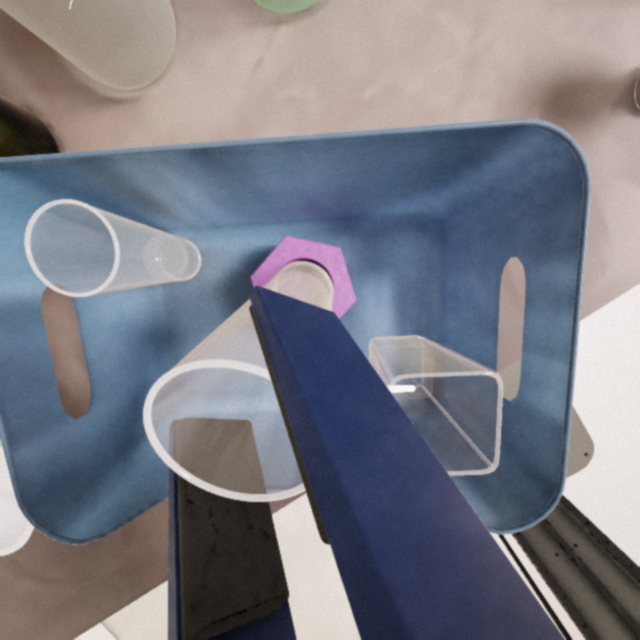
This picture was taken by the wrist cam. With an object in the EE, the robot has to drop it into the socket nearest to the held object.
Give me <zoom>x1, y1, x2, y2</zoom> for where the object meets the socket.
<zoom>100, 110, 420, 430</zoom>
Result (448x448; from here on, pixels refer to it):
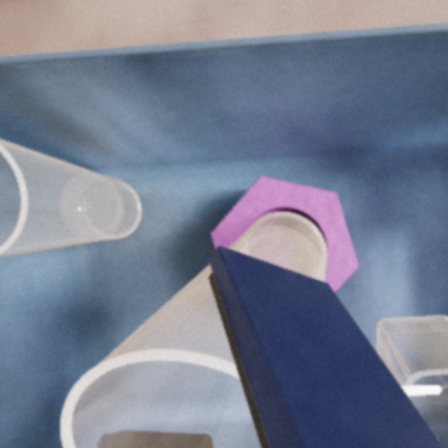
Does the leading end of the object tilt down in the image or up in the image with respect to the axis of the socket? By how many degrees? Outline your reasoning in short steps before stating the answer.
Leading end at (285, 252)
50 mm back along its center line: (258, 311)
If it were straight, that would be at (270, 263)
The difference has a component of 49.2 px down in the image
At about 3.47 px/mm, that's 49.2 / 3.47 = 14.2 mm
Its back end leans asin(14.2 / 50) = 16° that way, so its leading end points up in the image
So: 16° up
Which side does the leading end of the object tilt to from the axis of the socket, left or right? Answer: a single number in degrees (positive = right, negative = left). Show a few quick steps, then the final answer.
Leading end at (285, 252)
50 mm back along its center line: (258, 311)
If it were straight, that would be at (270, 263)
The difference has a component of 13.8 px left
At about 3.5 px/mm, that's 13.8 / 3.5 = 3.9 mm
Its back end leans asin(3.9 / 50) = 4° that way, so its leading end points right
So: 4
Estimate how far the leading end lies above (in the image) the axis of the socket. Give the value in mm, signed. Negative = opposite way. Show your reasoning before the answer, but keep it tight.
Leading end at (285, 252), socket at (284, 250)
Gap along the axis ≈ 6.8 mm
Pushed straight in, it lands at (286, 251)
Its miss has a component of 1.1 px down in the image
Scale that way ≈ 2.4 px/mm
Offset = 1.1 / 2.4 = 0.5 mm
So: -0.5
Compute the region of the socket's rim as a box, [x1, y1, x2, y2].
[242, 206, 327, 292]
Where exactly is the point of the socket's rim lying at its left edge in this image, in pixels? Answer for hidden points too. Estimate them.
(242, 250)
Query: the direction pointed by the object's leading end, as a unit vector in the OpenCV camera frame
[0.11, -0.43, 0.89]
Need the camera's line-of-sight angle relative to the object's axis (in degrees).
22
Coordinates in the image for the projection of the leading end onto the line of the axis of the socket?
(283, 251)
